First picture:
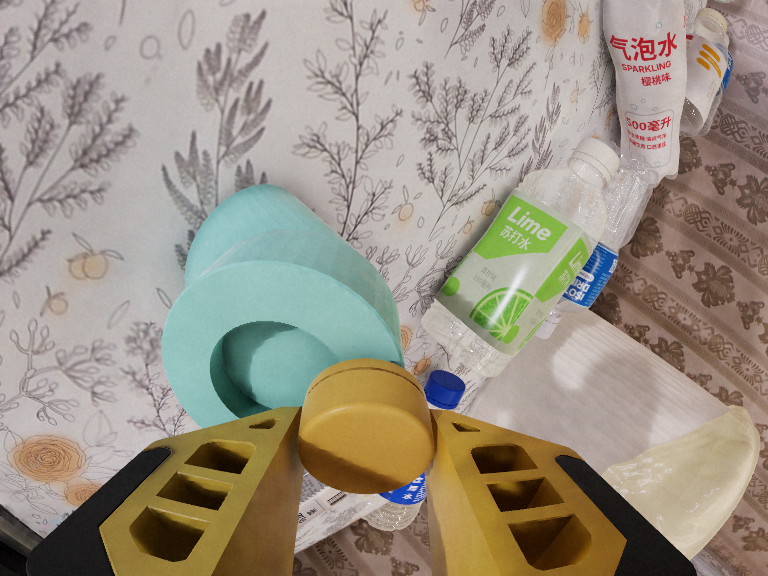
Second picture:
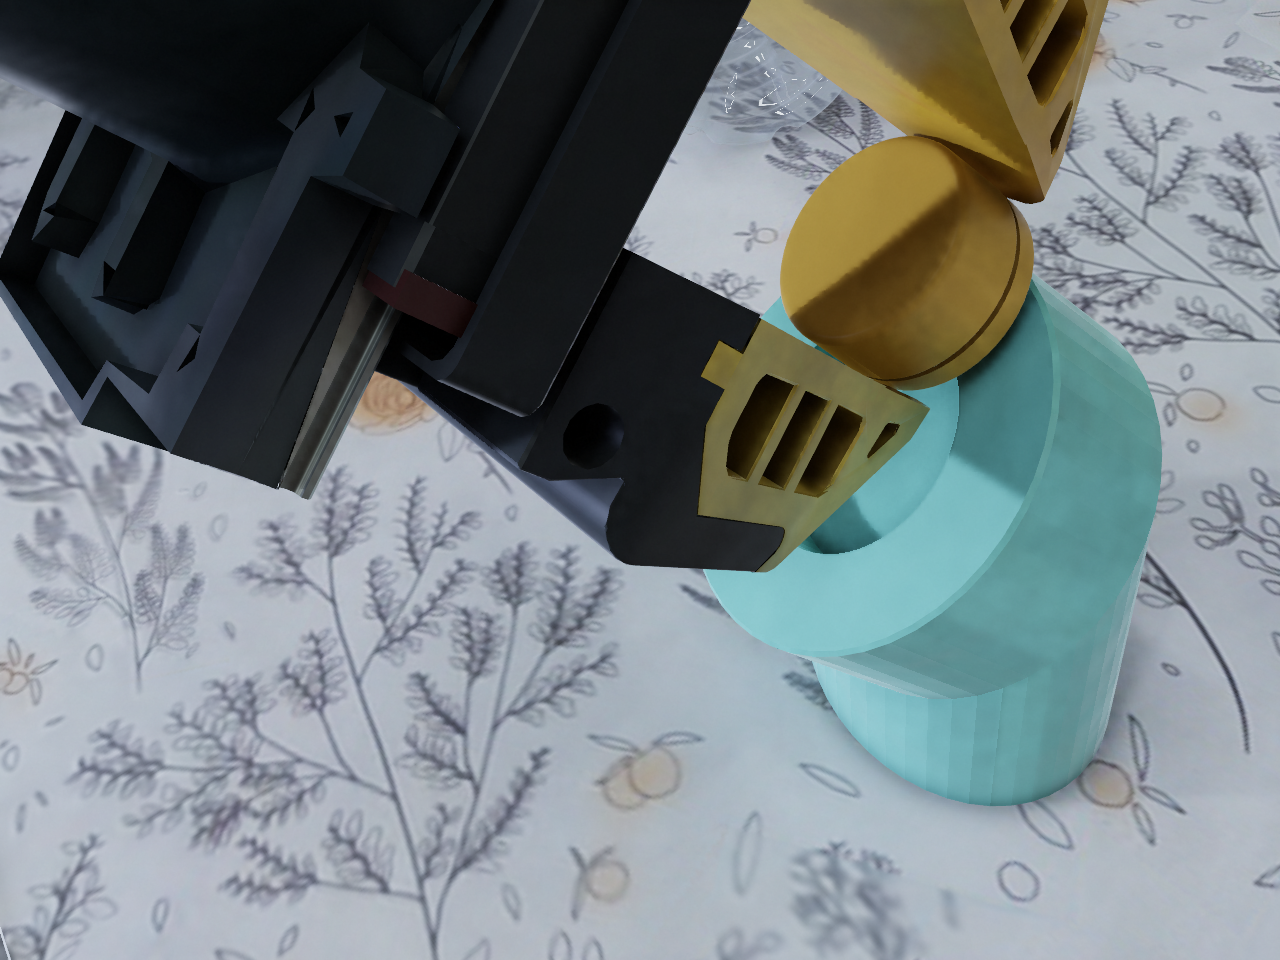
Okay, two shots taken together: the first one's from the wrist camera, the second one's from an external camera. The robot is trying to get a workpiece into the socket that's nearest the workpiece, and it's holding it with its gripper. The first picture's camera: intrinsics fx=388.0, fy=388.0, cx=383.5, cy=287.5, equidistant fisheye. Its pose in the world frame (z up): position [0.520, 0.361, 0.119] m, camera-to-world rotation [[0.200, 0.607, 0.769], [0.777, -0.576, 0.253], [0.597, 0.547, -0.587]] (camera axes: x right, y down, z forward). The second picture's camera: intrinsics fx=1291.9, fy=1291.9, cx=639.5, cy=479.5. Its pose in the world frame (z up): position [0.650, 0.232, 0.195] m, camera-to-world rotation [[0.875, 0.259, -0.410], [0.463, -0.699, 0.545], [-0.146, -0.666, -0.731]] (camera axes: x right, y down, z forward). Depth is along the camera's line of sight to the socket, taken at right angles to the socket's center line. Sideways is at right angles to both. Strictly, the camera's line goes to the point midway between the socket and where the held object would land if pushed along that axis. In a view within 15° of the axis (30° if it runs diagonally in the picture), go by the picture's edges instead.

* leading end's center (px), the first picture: [365, 407]
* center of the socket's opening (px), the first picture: [276, 384]
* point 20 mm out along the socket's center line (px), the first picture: [256, 440]
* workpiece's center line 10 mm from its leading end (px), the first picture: [365, 436]
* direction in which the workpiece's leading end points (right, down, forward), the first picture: [-0.04, -0.40, 0.92]
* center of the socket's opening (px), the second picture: [851, 433]
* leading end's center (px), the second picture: [936, 290]
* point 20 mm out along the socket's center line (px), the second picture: [756, 381]
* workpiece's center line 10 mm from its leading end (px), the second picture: [892, 257]
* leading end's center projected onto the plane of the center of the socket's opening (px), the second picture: [949, 299]
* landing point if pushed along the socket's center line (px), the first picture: [365, 399]

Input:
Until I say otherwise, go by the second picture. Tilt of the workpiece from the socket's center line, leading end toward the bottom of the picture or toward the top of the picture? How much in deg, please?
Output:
1° down

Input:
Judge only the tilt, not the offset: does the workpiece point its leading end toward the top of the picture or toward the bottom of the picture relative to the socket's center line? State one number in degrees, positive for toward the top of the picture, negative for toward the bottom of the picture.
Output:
-1

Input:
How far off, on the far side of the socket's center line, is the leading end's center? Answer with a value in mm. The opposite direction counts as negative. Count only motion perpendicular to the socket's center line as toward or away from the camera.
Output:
-1.8

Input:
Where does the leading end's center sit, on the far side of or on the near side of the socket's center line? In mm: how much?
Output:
1.8 mm to the near side

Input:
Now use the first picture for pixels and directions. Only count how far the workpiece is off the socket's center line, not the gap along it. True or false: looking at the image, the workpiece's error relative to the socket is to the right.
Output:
True
